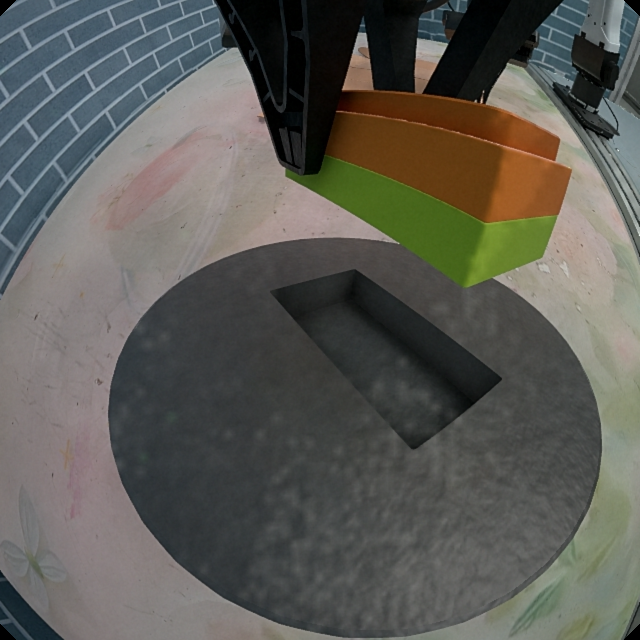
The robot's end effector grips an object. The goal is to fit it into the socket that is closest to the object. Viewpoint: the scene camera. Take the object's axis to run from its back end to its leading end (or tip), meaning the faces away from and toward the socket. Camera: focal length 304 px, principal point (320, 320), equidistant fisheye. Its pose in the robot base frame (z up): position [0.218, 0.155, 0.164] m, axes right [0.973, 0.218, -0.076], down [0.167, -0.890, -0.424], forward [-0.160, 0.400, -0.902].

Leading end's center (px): (399, 203)
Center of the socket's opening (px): (376, 330)
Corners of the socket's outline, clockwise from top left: (268, 291), (355, 268), (503, 378), (413, 451)
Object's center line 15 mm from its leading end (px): (408, 141)
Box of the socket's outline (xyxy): [268, 268, 503, 451]
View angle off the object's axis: 73°
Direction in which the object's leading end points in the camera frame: [-0.04, 0.76, 0.65]
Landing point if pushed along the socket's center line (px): (378, 327)
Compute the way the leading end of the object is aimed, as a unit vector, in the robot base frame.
[-0.02, -0.42, -0.91]
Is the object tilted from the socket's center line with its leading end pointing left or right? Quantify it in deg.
1° left
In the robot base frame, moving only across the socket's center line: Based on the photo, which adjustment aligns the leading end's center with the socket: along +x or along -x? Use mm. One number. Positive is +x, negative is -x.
0
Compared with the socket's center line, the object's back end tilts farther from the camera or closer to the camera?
Closer
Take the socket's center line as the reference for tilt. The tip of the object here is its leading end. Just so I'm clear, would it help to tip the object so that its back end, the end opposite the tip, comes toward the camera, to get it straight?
No
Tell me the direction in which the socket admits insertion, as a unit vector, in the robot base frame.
[0.00, -0.49, -0.87]
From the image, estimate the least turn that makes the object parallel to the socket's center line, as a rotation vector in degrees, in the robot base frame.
[-4, -1, 0]
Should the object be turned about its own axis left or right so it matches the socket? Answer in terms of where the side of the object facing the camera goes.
Right
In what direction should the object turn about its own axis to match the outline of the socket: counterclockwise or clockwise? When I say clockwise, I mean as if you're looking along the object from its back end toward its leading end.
Counterclockwise
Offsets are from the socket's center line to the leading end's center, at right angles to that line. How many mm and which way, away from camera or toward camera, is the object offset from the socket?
2 mm away from the camera.
